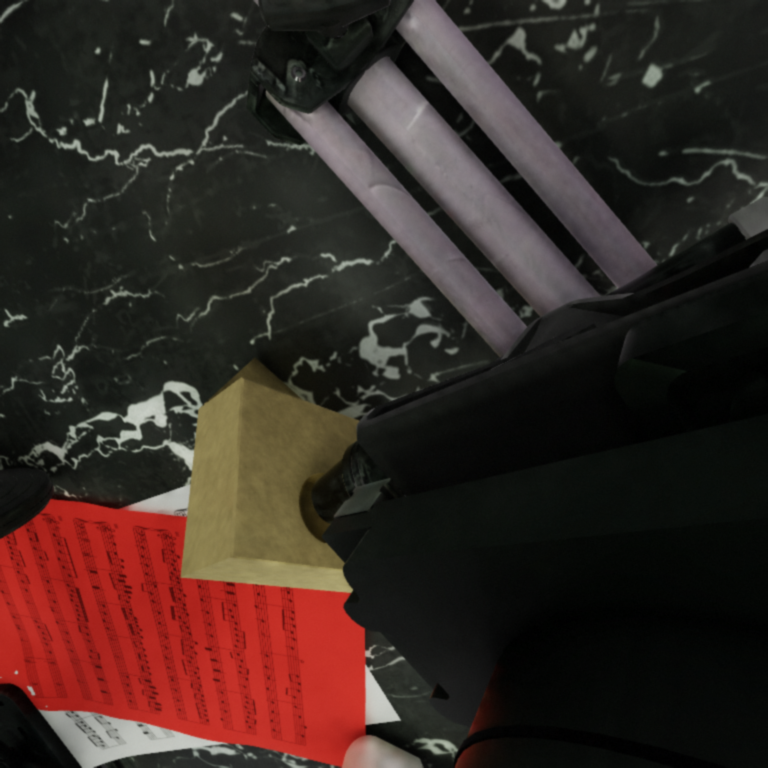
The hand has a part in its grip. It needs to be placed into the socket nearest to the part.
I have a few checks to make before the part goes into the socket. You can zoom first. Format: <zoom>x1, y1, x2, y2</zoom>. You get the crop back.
<zoom>250, 420, 400, 570</zoom>
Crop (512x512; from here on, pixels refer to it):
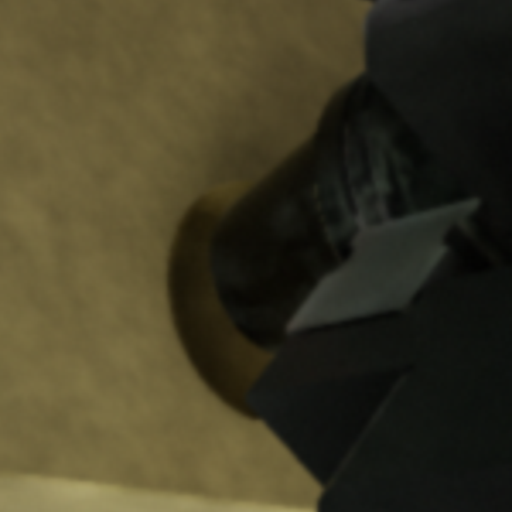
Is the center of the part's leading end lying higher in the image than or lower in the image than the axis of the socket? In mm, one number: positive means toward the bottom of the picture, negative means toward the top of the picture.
-2.1
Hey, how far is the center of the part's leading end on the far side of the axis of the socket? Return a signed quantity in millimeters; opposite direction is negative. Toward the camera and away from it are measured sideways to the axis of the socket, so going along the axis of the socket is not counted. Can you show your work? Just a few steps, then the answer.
Leading end at [262, 280], socket at [266, 299]
Gap along the axis ≈ 1.6 mm
Pushed straight in, it lands at [253, 284]
Its miss has a component of 6.4 px nearer to the camera
Scale that way ≈ 6.65 px/mm
Offset = 6.4 / 6.65 = 1.0 mm
Answer: -1.0
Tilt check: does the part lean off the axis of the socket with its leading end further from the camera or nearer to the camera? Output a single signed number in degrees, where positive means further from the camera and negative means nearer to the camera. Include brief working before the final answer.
If it were straight, the part would be seen about 44° from end-on
It's seen about 48° from end-on
Its tail end leans 48 - 44 = 4° further from the camera, so its leading end points nearer to the camera
Answer: -4
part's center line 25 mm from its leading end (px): [426, 199]
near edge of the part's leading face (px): [209, 302]
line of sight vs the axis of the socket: 44 degrees
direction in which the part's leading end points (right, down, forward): [-0.73, 0.44, 0.52]
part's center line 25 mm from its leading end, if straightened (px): [420, 211]
